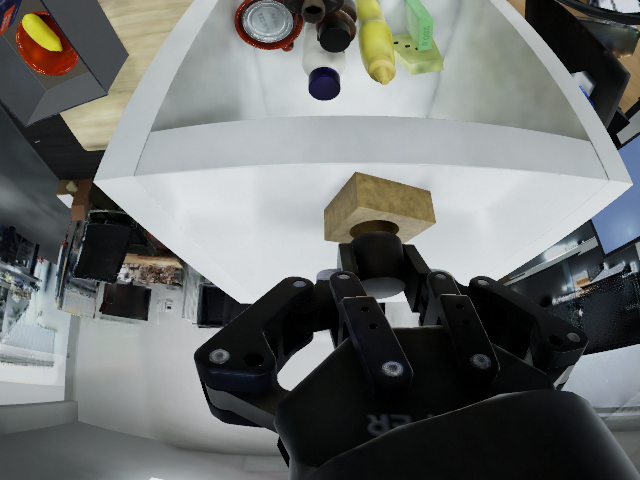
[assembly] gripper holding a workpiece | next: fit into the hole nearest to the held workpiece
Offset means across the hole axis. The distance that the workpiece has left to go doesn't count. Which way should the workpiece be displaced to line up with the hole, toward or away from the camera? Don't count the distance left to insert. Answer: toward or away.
away
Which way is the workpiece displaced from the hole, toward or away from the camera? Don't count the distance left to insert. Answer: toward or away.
toward
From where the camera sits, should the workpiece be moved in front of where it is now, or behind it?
behind
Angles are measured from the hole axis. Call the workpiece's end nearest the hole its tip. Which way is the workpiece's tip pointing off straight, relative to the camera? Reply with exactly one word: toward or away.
away
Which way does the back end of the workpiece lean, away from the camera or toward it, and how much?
Toward the camera, 11.0 degrees.
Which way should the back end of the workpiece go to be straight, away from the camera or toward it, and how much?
Away from the camera, 11.0 degrees.
